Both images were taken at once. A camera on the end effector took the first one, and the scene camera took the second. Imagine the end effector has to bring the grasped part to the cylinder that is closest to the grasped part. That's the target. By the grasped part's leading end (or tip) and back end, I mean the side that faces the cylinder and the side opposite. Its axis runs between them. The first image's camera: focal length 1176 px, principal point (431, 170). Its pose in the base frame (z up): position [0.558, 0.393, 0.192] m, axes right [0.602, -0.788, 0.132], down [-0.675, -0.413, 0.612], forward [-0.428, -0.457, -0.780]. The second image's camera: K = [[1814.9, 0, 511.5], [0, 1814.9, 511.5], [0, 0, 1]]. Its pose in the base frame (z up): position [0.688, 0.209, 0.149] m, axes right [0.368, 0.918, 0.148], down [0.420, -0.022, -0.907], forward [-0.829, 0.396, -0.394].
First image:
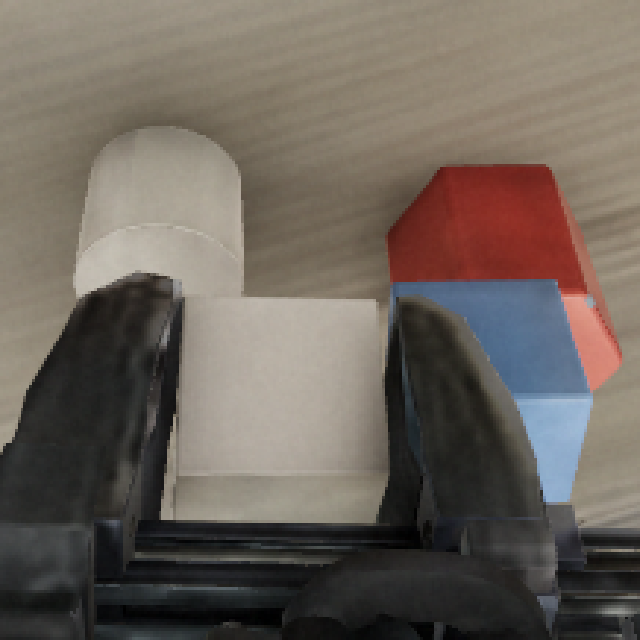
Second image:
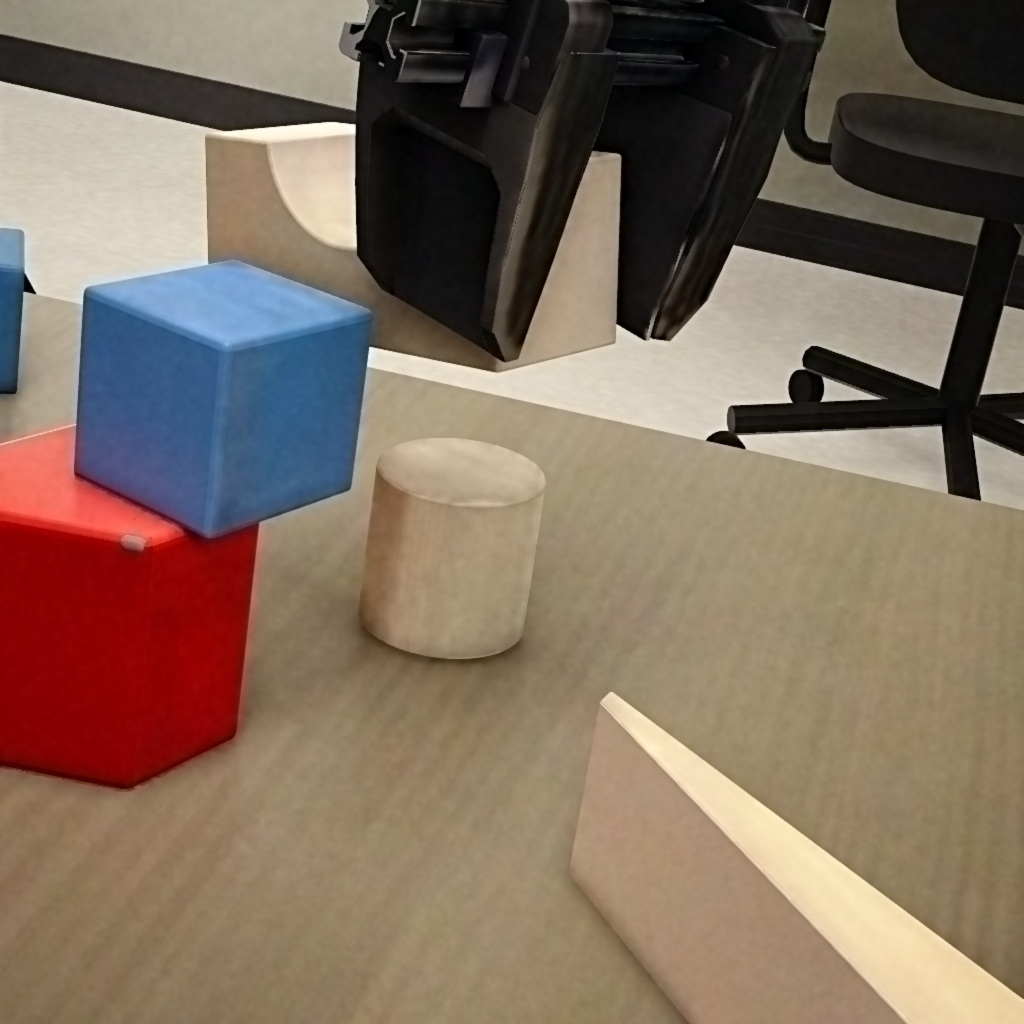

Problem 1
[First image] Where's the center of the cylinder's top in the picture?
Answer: (159, 285)

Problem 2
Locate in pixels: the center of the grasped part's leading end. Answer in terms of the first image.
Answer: (265, 407)

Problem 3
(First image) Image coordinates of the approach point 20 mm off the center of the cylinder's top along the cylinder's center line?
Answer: (154, 367)

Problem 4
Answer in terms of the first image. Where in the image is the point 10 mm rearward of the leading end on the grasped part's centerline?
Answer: (265, 461)

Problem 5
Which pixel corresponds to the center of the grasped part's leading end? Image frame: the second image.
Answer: (406, 328)

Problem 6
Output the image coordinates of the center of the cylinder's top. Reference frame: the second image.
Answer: (461, 469)

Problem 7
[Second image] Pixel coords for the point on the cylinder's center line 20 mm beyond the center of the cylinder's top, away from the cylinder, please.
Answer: (478, 359)

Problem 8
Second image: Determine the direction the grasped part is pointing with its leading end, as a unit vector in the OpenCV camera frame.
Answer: [-0.02, 0.95, 0.30]

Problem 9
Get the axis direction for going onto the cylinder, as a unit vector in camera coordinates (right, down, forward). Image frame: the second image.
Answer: [-0.15, 0.91, 0.39]

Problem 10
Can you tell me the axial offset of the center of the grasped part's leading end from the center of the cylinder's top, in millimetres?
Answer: 28

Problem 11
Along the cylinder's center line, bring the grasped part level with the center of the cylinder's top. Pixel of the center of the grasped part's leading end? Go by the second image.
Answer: (385, 490)

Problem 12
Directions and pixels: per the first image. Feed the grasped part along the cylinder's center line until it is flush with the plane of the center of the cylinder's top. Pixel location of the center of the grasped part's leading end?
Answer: (261, 290)

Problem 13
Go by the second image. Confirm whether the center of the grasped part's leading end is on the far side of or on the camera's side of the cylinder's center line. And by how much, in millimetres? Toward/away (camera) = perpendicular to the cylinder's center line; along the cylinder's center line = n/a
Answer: 14 mm to the camera's side

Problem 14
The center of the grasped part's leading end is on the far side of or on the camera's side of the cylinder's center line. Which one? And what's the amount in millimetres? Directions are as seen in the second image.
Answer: 14 mm to the camera's side

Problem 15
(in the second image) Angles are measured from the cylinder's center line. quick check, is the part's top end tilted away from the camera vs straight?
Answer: yes

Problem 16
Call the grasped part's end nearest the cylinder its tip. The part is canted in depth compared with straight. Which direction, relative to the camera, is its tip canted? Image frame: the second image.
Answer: Toward the camera

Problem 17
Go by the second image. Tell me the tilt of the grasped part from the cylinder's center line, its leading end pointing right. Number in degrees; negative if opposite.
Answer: 7.5

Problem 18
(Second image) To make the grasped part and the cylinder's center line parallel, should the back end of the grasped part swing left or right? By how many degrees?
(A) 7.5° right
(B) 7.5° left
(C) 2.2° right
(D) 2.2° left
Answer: A
